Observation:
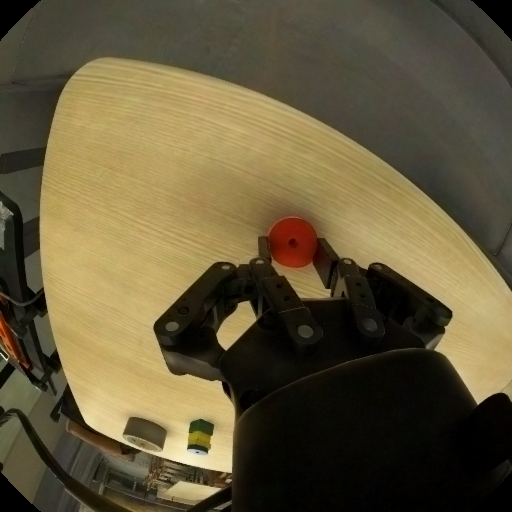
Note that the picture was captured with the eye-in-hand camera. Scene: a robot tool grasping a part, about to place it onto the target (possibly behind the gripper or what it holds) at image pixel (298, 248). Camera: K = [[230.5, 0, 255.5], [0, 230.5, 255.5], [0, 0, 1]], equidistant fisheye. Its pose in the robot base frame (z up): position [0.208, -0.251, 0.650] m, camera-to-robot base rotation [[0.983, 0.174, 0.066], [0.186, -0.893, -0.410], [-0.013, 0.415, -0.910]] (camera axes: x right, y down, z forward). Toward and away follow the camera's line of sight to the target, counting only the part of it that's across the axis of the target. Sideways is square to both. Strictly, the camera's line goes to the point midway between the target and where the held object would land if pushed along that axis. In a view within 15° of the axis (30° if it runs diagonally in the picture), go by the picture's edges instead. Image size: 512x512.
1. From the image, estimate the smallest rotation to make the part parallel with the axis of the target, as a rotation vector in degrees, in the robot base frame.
[10, 0, 0]

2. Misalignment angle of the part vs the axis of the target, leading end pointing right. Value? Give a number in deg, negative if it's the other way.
-6

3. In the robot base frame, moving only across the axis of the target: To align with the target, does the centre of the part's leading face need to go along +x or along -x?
+x

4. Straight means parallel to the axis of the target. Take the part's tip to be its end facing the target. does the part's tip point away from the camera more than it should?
yes

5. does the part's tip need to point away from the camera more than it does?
no

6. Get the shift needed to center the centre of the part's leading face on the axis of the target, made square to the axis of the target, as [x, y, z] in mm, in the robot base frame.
[9.6, -9.0, 0.0]

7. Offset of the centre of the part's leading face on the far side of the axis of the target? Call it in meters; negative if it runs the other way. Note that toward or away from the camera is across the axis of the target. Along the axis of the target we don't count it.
-0.0128

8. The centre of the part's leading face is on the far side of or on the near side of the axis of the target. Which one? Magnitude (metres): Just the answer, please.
0.0128 m to the near side

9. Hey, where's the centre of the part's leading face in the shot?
(291, 240)

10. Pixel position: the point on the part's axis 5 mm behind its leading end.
(292, 241)

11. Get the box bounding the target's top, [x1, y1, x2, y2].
[276, 226, 319, 268]

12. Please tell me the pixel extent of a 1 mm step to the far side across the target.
1.1

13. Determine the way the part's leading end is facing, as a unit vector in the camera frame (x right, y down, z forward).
[-0.02, -0.25, 0.97]

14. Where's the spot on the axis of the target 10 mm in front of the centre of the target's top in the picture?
(300, 253)

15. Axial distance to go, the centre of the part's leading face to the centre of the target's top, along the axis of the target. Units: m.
0.0103 m

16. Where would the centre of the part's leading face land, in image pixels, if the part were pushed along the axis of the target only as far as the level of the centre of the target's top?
(289, 236)
